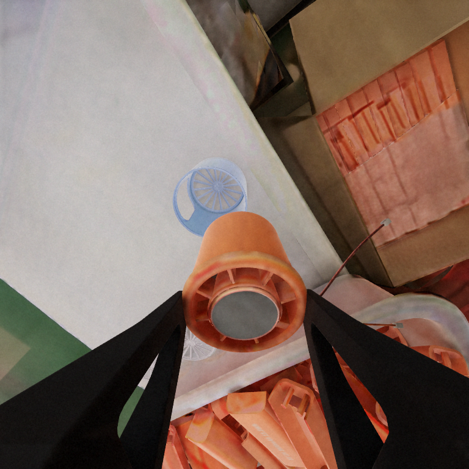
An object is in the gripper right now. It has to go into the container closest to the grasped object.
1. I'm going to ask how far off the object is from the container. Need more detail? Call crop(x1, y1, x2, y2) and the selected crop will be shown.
crop(100, 100, 360, 360)
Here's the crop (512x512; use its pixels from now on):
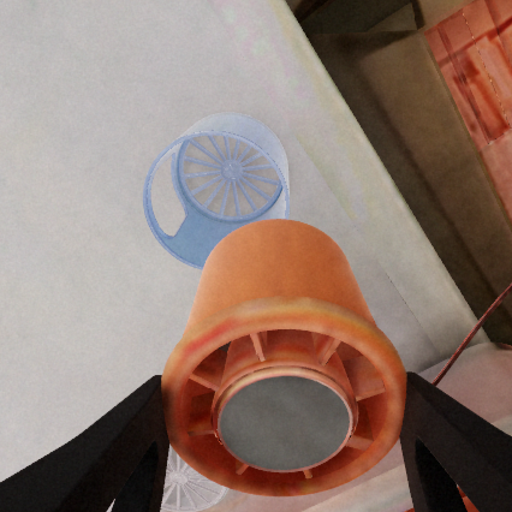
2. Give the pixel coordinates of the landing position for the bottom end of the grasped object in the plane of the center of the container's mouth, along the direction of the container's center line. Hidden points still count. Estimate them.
[279, 246]
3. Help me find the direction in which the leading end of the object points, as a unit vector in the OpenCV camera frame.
[-0.01, -0.47, 0.88]
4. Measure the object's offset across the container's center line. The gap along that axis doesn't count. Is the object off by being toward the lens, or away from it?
Away from the lens, 10.3 mm.
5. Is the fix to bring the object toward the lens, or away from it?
Toward the lens, 10.3 mm.
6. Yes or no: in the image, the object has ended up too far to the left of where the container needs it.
No
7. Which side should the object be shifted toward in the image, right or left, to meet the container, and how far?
Left, 27.1 mm
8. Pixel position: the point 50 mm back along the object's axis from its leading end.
[283, 397]
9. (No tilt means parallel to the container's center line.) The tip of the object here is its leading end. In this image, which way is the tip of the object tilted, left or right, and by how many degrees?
Left, 4 degrees
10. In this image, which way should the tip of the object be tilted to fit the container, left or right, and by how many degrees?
Right, 4 degrees
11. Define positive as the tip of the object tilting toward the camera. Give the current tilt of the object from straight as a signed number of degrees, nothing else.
2
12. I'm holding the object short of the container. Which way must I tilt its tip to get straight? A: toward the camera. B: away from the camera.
B
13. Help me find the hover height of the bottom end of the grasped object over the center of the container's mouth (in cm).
3.44 cm
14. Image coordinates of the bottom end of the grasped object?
[276, 287]
